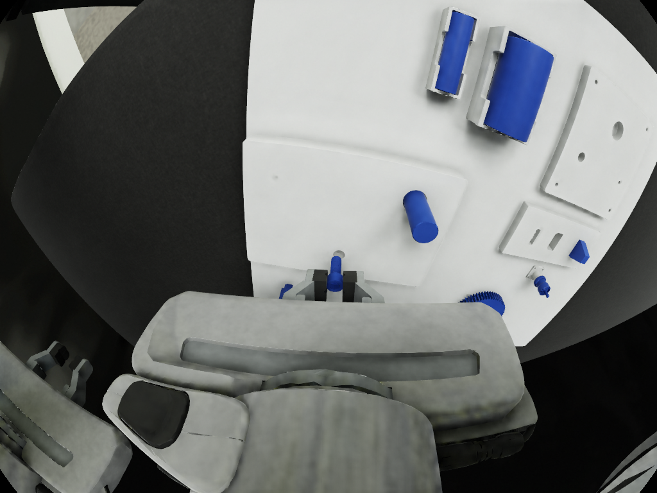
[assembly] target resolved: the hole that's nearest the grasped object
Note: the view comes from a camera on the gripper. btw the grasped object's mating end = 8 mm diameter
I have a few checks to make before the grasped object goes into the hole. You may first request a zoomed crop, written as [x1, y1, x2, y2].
[280, 220, 380, 320]
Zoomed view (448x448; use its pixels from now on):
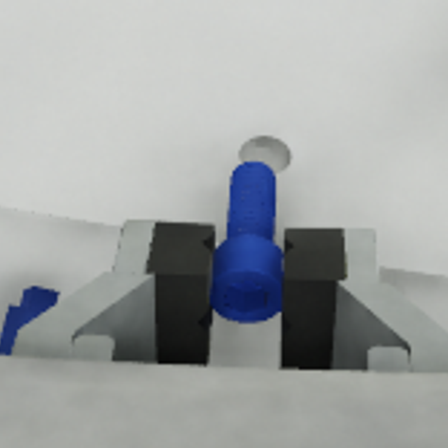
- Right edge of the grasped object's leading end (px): [276, 180]
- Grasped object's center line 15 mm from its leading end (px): [250, 238]
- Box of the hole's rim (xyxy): [239, 137, 290, 176]
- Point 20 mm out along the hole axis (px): [258, 237]
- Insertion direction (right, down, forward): [0.08, -0.63, 0.77]
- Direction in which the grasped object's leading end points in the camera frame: [0.06, -0.63, 0.78]
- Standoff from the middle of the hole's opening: 2.8 mm
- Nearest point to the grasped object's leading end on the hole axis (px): [264, 167]
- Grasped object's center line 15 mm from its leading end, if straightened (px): [248, 239]
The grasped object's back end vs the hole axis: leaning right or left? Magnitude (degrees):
1° right
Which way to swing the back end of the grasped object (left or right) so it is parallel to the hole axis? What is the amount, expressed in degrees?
1° left
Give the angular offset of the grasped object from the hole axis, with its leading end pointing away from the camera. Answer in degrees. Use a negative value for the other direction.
1
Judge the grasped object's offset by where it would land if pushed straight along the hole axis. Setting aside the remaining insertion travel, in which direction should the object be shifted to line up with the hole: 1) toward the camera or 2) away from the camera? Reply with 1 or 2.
1
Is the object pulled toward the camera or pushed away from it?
pushed
